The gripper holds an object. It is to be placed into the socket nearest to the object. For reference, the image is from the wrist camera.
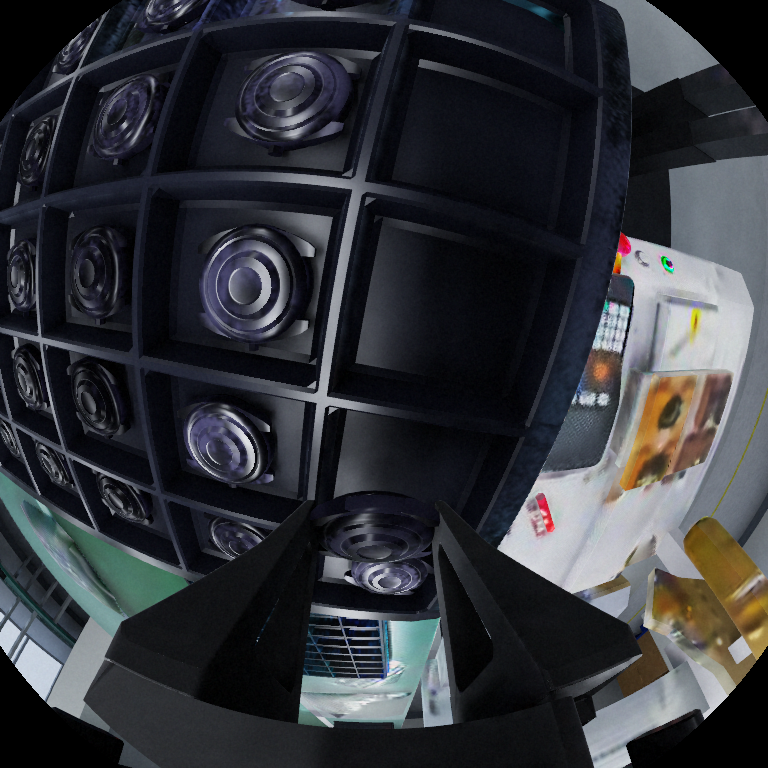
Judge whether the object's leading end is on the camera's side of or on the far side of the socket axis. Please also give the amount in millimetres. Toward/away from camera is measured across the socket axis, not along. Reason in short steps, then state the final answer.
Leading end at [375, 519], socket at [410, 494]
Gap along the axis ≈ 9.4 mm
Pushed straight in, it lands at [375, 501]
Its miss has a component of 5.8 px away from the camera
Scale that way ≈ 1.98 px/mm
Offset = 5.8 / 1.98 = 2.9 mm
=> 2.9 mm to the far side

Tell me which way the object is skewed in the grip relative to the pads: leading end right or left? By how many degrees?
0 degrees

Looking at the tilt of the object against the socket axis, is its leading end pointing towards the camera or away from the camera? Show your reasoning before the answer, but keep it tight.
Leading end at [375, 519]
10 mm back along its center line: [374, 545]
If it were straight, that would be at [374, 541]
The difference has a component of 4.9 px away from the camera
At about 1.9 px/mm, that's 4.9 / 1.9 = 2.6 mm
Its tail end leans asin(2.6 / 10) = 15° that way, so its leading end points towards the camera
=> towards

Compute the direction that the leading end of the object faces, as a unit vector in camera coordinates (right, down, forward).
[-0.01, -0.59, 0.80]

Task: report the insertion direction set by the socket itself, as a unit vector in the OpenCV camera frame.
[-0.01, -0.37, 0.93]
